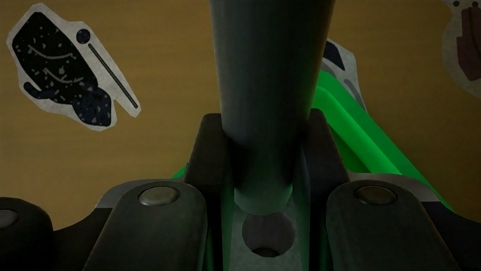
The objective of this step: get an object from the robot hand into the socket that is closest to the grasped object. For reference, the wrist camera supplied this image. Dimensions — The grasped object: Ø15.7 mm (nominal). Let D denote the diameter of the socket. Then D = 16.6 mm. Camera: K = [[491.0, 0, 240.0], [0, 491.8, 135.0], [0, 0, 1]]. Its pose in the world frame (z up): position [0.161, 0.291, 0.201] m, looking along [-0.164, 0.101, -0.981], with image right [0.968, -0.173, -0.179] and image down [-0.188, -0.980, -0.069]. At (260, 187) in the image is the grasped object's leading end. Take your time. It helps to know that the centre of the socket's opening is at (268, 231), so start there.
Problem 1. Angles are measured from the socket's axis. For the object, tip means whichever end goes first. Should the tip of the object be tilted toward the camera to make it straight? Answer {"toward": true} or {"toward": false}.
{"toward": true}

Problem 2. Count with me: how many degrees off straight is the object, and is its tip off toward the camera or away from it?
8 degrees, away from the camera.

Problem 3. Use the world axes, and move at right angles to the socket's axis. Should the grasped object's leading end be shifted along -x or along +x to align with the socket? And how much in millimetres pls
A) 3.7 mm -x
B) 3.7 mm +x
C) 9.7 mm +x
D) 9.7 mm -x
B

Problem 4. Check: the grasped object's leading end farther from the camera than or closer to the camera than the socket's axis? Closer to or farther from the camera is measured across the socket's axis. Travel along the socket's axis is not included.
closer

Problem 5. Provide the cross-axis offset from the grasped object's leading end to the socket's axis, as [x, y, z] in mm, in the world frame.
[3.7, 0.7, -1.4]

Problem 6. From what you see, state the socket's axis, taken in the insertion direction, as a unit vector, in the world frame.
[-0.24, -0.46, -0.85]
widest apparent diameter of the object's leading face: 62 px
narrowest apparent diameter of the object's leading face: 57 px
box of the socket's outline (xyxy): [241, 206, 295, 257]
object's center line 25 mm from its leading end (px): (262, 146)
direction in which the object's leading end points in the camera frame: [0.02, 0.44, 0.90]
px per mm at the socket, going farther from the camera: 3.0
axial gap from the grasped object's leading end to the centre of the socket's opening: 32.0 mm
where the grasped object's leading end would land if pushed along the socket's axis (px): (256, 236)
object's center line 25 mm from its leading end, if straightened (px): (264, 131)
